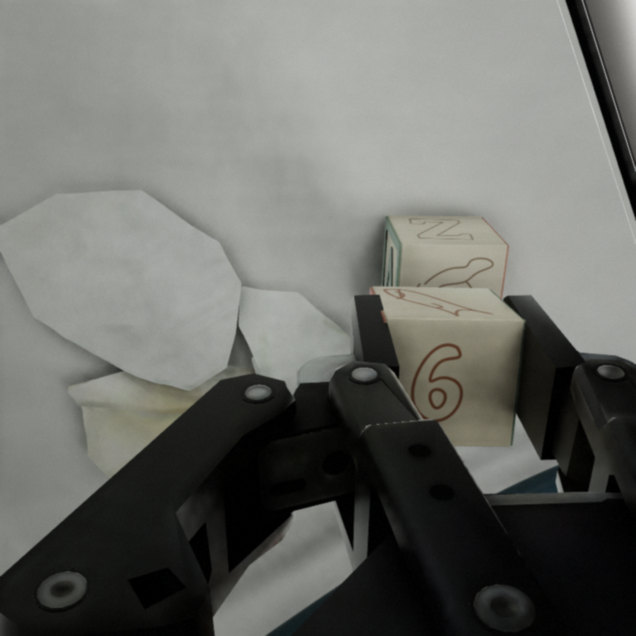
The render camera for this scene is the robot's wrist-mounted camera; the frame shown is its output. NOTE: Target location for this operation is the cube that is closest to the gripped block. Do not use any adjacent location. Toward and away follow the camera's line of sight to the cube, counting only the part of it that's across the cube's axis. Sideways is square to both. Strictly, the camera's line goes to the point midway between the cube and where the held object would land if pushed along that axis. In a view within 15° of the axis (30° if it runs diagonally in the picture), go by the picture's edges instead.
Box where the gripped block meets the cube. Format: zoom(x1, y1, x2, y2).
zoom(266, 120, 636, 490)
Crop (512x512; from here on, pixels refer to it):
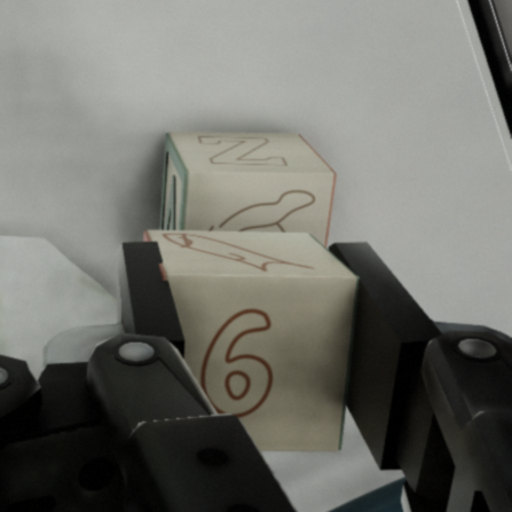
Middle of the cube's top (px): [254, 241]
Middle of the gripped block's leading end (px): [221, 308]
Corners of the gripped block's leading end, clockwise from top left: [143, 229], [310, 232], [296, 383], [136, 381]
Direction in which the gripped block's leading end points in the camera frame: [-0.03, -0.27, 0.96]
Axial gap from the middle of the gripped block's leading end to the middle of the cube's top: 22 mm
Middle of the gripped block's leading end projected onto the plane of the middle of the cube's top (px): [202, 262]

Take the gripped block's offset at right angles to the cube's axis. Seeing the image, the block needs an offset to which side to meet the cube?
The right

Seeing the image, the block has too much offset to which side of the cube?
The left

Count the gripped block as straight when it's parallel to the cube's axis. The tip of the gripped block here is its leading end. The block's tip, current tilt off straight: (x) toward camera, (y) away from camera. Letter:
y

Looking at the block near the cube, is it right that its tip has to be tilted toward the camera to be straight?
Yes
